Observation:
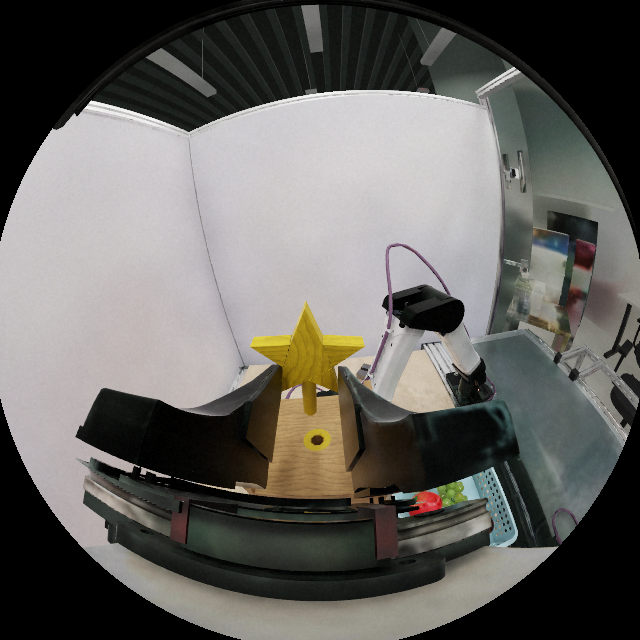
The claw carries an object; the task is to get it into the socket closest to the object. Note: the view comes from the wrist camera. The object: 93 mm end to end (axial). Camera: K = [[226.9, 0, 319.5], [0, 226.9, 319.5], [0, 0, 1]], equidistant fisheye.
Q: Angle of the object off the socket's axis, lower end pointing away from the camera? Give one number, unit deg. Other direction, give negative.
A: +5
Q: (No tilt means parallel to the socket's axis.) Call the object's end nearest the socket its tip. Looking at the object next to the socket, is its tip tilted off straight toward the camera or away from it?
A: Its tip is tilted off away from the camera.
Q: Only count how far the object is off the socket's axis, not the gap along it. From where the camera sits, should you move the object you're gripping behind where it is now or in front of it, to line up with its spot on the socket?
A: In front
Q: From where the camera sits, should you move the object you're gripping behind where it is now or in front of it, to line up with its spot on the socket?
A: In front
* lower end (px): [310, 411]
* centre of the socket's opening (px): [317, 439]
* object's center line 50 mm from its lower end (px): [307, 364]
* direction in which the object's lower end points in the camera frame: [0.01, 0.87, 0.49]
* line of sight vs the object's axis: 37°
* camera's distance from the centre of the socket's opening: 20.7 cm
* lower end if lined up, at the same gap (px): [310, 416]
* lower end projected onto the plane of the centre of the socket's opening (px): [316, 435]
